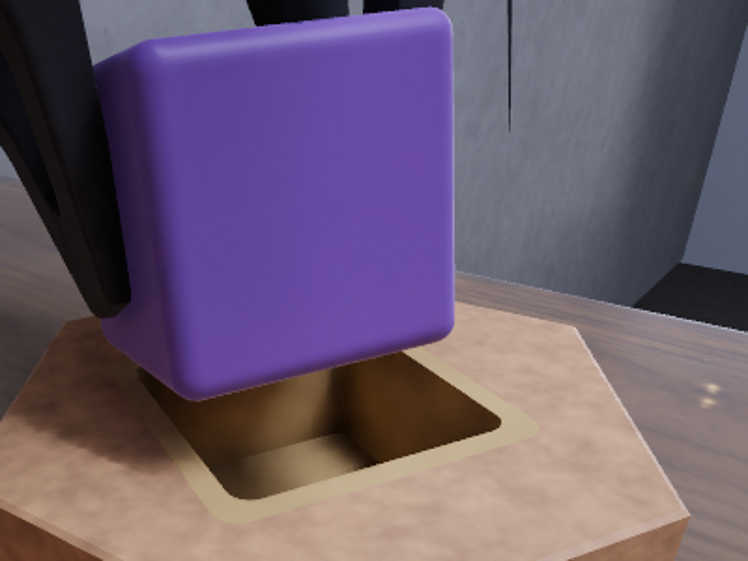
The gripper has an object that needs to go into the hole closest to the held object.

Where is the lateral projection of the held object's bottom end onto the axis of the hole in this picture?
[305, 347]

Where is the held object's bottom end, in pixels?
[264, 344]

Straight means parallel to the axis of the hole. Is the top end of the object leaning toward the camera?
No

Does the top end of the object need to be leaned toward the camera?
Yes

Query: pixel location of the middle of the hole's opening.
[304, 393]

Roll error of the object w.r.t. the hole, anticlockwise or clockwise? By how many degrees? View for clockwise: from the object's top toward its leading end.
1° clockwise

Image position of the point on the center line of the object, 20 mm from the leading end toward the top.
[251, 210]

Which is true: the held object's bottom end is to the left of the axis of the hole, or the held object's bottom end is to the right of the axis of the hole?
left

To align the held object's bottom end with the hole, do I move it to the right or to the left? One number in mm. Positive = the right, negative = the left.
+6

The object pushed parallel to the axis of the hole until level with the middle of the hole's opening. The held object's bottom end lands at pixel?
[264, 390]

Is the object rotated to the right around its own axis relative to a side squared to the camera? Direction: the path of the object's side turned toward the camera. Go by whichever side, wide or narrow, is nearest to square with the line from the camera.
yes

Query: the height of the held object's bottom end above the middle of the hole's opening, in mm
8
